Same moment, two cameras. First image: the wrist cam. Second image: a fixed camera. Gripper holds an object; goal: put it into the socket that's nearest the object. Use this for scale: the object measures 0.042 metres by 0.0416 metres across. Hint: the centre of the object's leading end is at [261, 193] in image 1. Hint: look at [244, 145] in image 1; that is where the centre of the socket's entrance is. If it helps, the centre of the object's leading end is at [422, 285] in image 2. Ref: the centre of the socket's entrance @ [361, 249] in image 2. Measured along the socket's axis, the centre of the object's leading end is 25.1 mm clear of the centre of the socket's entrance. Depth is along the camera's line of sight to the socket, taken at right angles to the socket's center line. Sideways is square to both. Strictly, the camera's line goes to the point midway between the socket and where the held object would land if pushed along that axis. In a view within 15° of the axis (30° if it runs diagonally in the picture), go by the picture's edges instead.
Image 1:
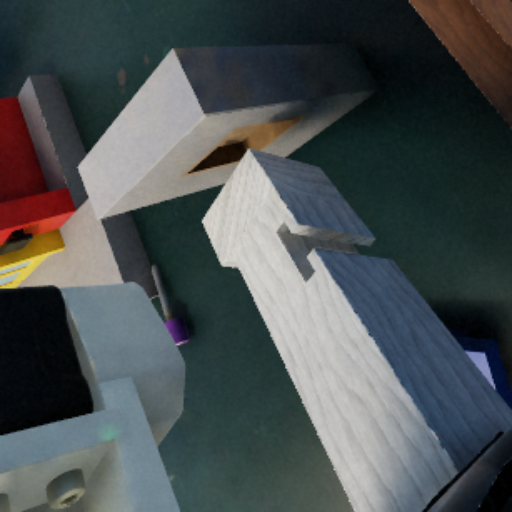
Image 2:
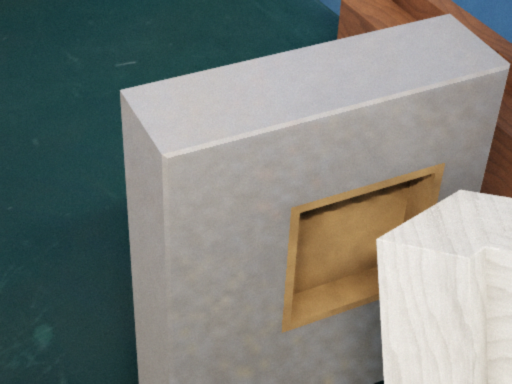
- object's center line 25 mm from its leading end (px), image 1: [286, 233]
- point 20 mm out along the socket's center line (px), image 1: [262, 183]
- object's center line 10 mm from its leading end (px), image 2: [455, 293]
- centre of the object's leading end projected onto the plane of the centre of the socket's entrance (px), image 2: [374, 228]
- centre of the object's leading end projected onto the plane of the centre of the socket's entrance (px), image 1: [237, 144]
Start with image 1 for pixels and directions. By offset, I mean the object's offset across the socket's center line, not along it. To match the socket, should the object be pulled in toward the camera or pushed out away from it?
Pushed out
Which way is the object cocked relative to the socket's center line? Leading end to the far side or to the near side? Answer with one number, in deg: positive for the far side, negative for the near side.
+32
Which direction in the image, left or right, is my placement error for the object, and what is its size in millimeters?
Left, 2.6 mm
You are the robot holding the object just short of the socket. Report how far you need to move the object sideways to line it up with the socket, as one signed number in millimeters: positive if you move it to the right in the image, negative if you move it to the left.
+2.6 mm
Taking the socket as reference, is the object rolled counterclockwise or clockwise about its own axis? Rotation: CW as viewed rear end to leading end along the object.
clockwise
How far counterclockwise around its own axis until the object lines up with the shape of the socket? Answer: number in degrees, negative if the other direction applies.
+8
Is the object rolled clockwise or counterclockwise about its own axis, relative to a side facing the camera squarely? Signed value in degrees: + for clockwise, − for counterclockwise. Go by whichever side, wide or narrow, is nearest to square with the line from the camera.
-34
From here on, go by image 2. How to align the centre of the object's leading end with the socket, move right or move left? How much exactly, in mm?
6.9 mm left
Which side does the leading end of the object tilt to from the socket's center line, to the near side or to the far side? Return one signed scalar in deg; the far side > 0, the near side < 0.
+3
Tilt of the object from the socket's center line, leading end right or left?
left
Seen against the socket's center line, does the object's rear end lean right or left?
right
